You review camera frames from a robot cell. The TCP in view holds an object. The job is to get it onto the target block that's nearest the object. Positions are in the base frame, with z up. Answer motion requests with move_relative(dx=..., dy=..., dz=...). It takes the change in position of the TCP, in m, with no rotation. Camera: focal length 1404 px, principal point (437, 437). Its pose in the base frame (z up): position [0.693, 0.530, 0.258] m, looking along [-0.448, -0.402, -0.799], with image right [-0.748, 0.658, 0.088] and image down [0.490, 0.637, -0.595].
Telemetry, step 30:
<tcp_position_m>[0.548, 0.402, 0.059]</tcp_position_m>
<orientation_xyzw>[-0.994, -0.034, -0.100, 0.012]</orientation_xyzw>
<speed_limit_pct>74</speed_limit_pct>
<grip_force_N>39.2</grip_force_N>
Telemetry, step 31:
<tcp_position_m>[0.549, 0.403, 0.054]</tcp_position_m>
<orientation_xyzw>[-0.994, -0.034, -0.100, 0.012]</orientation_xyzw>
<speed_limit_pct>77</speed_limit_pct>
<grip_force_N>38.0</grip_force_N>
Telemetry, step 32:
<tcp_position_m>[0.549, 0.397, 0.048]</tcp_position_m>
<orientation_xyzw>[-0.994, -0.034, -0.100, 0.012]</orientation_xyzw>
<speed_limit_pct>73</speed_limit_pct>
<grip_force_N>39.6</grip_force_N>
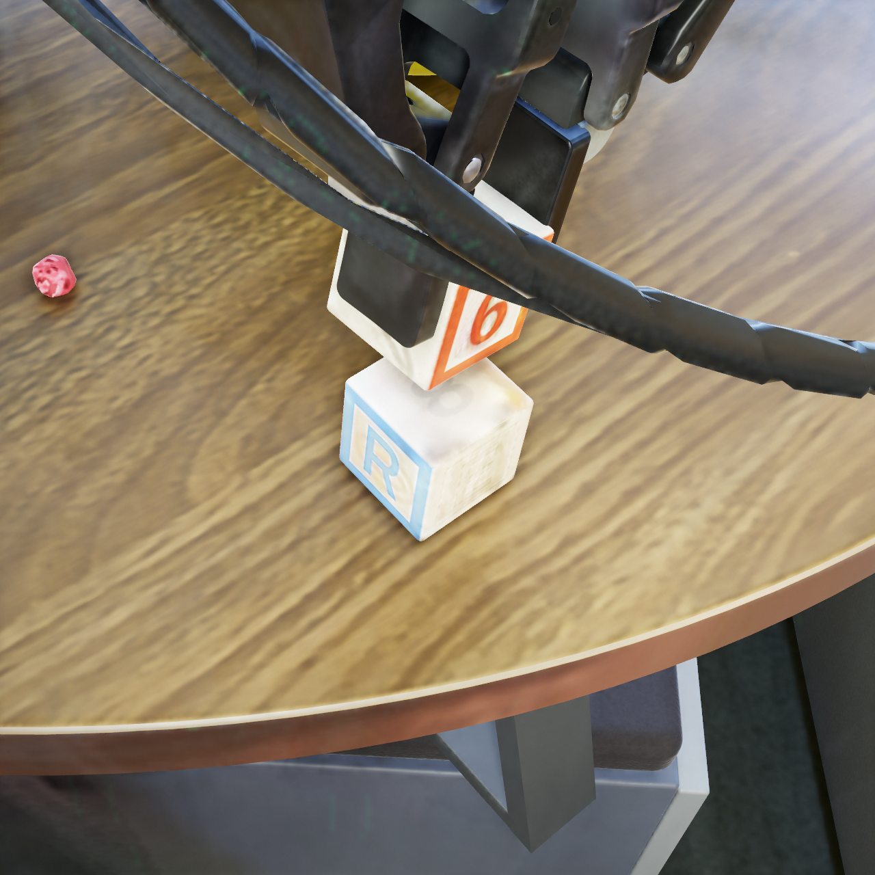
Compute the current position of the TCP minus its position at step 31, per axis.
[0.000, -0.006, -0.006]

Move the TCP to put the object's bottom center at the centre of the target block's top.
move_relative(dx=0.005, dy=0.012, dz=-0.006)
